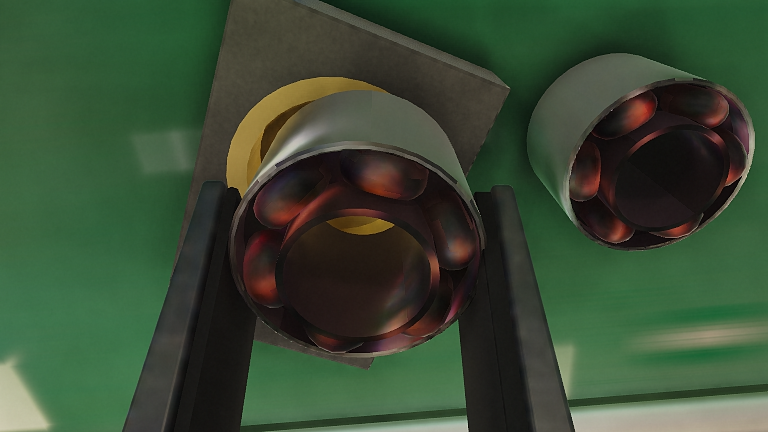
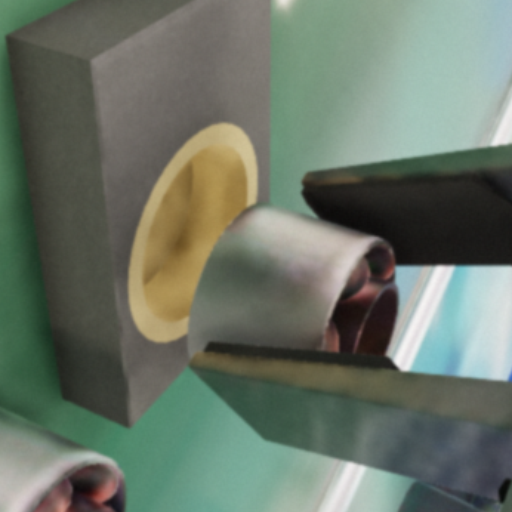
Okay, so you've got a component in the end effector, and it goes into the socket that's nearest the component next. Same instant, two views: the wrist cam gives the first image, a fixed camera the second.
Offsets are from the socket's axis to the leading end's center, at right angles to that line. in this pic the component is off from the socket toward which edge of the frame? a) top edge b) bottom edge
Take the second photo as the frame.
b
